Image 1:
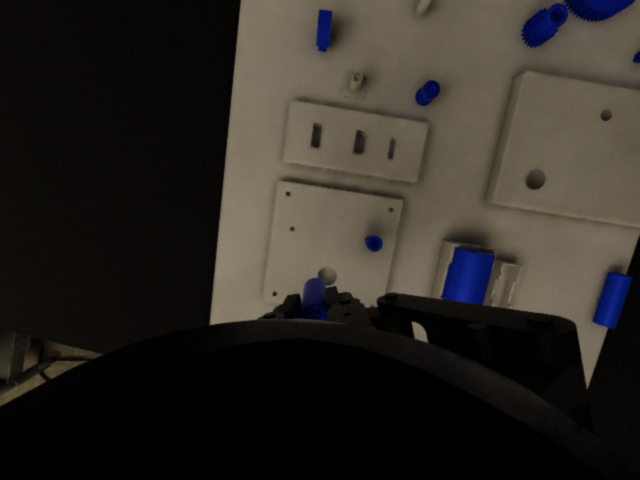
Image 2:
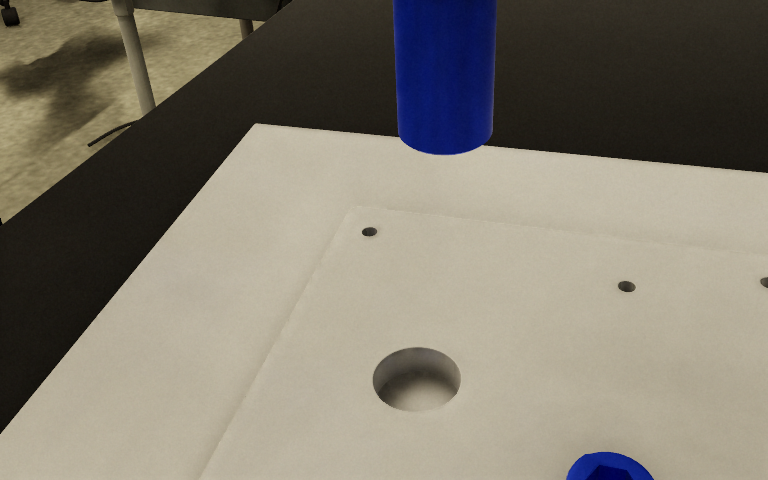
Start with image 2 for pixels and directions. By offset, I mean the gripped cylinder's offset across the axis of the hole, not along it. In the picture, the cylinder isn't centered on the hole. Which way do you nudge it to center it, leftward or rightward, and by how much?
Leftward, 6.6 mm
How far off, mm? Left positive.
-6.6 mm
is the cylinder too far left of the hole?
no
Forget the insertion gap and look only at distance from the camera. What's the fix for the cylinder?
Move it toward the camera.
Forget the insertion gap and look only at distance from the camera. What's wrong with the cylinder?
Too far from the camera.
